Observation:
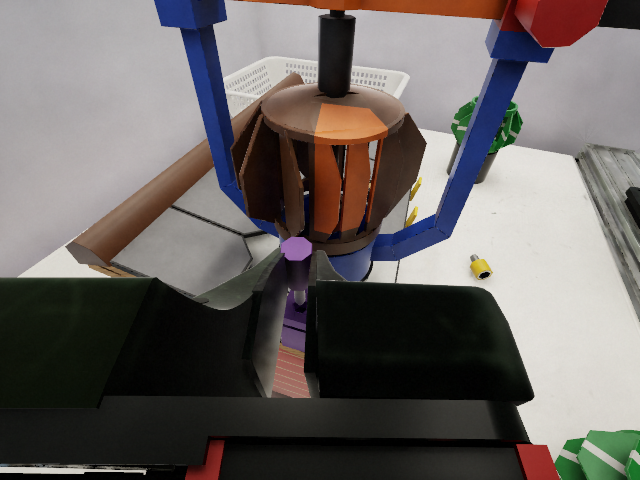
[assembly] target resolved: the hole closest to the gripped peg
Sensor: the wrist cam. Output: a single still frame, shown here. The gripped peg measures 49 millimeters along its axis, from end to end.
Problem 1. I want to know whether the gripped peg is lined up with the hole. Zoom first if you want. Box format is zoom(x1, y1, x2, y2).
zoom(250, 240, 350, 340)
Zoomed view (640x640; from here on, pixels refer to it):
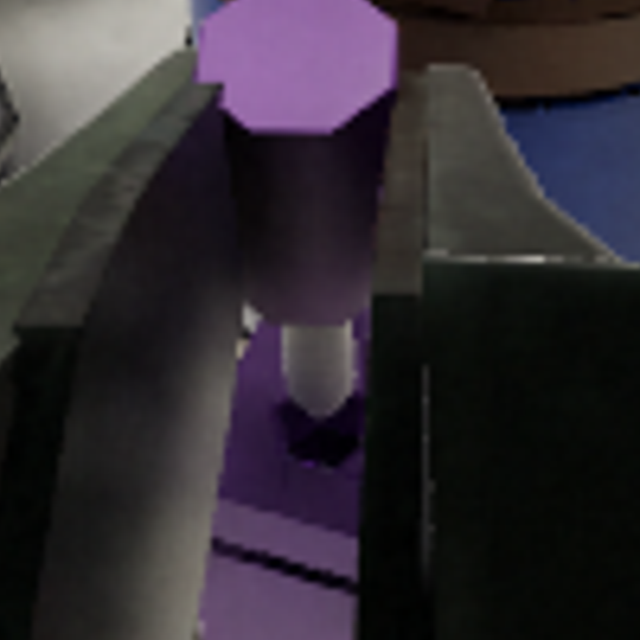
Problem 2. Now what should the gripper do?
Swing the gripped peg's top 5° farther from the camera, pivoting on its leading end. Then guide it straight in.
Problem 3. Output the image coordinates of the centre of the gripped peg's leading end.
[322, 402]
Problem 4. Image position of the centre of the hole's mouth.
[324, 424]
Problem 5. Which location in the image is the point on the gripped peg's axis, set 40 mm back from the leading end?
[302, 130]
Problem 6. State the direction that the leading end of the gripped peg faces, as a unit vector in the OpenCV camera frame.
[-0.01, 0.66, 0.75]
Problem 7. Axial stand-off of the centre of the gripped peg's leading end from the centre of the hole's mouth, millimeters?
3.3 mm
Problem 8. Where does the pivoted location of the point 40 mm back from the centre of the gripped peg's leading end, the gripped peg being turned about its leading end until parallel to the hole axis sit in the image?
[309, 96]
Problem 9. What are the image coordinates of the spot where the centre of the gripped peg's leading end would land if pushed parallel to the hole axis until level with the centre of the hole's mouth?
[322, 423]
